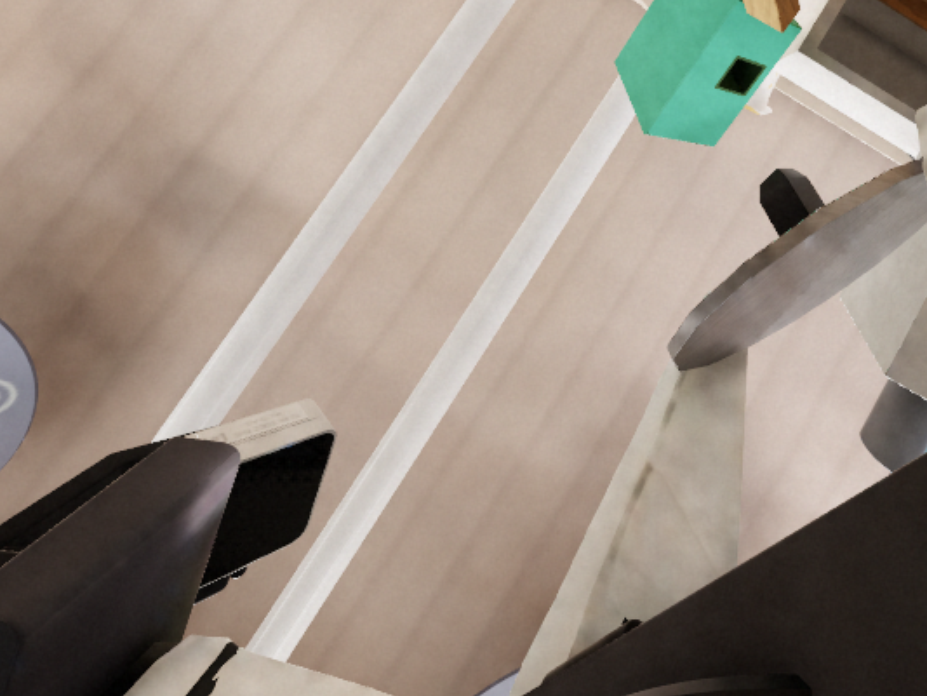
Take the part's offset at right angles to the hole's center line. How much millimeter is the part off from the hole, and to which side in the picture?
6.6 mm to the left
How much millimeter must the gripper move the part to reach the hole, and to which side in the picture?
6.6 mm to the right
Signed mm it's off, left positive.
6.6 mm
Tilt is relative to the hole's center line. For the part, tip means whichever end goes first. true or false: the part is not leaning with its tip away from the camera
true
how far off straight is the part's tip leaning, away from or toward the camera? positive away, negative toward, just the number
-12°
